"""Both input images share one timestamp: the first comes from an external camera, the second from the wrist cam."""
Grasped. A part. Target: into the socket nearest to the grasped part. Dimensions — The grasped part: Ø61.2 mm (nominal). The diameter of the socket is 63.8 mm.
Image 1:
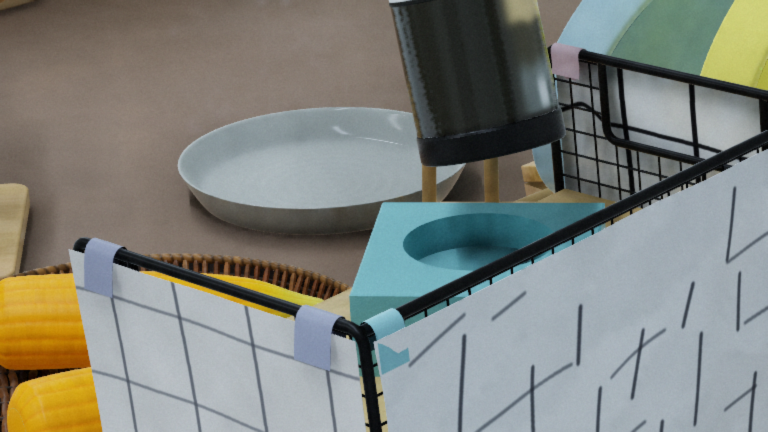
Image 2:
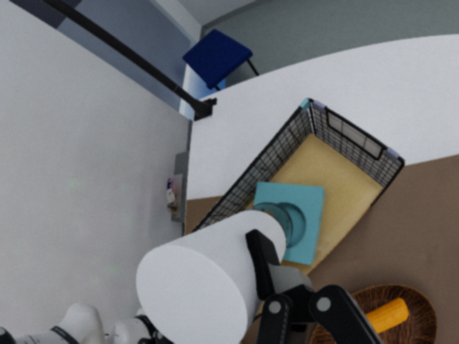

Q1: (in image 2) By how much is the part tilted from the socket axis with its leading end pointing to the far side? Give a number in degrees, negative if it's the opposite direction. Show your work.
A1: Leading end at x=267, y=227
50 mm back along its center line: x=257, y=237
If it were straight, that would be at x=250, y=224
The difference has a component of 9.1 px to the near side
At about 0.94 px/mm, that's 9.1 / 0.94 = 9.7 mm
Its rear end leans asin(9.7 / 50) = 11° that way, so its leading end points to the far side
Answer: 11
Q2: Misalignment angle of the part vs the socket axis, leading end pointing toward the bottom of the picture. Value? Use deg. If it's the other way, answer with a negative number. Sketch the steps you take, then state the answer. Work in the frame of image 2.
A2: Leading end at x=267, y=227
50 mm back along its center line: x=257, y=237
If it were straight, that would be at x=250, y=224
The difference has a component of 11.3 px toward the bottom of the picture
At about 1.02 px/mm, that's 11.3 / 1.02 = 11.1 mm
Its rear end leans asin(11.1 / 50) = 13° that way, so its leading end points toward the top of the picture
Answer: -13
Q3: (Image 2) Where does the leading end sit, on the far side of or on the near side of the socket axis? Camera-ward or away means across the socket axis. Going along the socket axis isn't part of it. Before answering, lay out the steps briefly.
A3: Image 2: leading end at x=267, y=227, socket at x=282, y=225
Image 1: leading end at x=494, y=150, socket at x=479, y=241
Let g be the gap along the axis, d the offset away from image 2's camera, and s the offset downward in image 2
s ≈ 5.6 mm
In image 2 it looks 17.3 mm out along the axis: 0.28 g + 0.96 d - 0.03 s = 17.3
In image 1 it looks 37.3 mm out along the axis: 0.93 g - 0.04 d + 0.37 s = 37.3
Solving: g = 38.2 mm, d = 7.1 mm
Answer: far side
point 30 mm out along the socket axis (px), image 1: x=476, y=173
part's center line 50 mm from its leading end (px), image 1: x=469, y=31
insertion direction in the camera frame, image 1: [0.05, 0.93, 0.36]
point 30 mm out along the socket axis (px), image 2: x=276, y=224
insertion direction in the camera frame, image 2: [0.50, 0.28, 0.82]
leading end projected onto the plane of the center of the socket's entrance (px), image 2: x=277, y=228
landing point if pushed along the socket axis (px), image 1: x=497, y=236
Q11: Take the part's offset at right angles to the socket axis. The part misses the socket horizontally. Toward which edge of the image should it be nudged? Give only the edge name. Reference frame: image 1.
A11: left
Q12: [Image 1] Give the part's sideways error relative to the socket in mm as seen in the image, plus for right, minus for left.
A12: +7.5 mm
